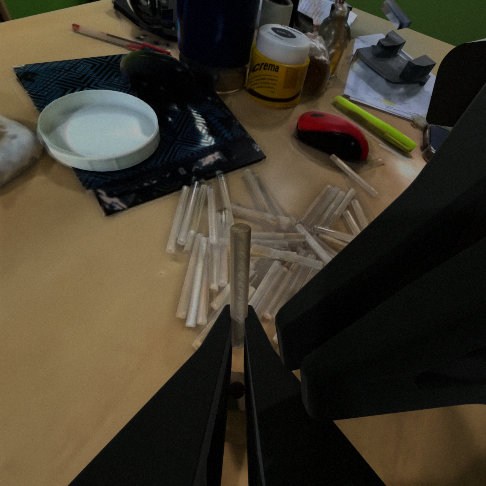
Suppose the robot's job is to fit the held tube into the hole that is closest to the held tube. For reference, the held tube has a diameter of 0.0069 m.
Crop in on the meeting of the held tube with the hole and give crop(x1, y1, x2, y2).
crop(170, 280, 330, 440)
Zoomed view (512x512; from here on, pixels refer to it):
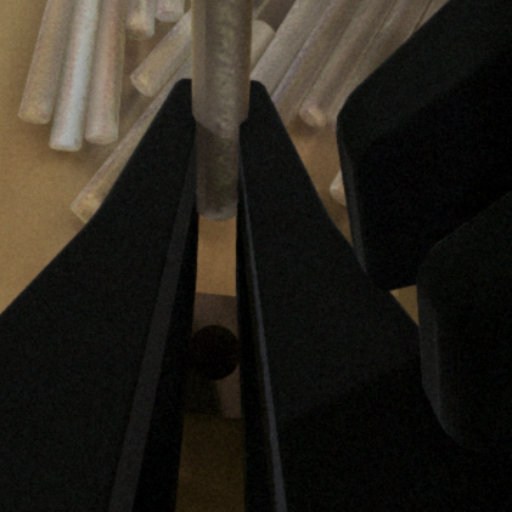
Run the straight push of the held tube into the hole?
Not yet. Tilt the held tube's back end 4° nearer to the camera, pivoting on its leading end. Shift the held tube 0.60 cm nearer to the camera. Then guide it straight in.
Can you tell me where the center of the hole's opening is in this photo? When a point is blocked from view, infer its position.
x=214, y=351
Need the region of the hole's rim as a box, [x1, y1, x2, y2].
[187, 324, 240, 380]
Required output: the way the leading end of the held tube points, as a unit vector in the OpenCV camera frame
[-0.02, 0.87, 0.49]
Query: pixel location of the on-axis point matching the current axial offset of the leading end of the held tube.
x=218, y=243
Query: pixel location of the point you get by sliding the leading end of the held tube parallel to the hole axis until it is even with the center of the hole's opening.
x=215, y=310
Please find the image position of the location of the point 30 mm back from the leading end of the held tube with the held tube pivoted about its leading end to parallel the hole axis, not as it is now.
x=225, y=32
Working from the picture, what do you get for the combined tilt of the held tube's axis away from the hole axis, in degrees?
4°
